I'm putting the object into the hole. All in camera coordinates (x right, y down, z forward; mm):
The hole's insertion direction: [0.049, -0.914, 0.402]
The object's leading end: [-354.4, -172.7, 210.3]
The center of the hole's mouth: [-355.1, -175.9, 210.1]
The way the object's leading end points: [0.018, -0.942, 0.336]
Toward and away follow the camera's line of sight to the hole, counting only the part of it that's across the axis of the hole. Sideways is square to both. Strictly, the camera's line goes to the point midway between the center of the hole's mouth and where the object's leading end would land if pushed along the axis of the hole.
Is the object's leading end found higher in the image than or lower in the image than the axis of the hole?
Lower
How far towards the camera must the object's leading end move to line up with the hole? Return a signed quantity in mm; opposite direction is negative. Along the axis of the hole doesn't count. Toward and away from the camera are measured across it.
-0.4
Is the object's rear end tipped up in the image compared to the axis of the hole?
No
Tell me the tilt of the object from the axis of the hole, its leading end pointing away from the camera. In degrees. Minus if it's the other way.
0
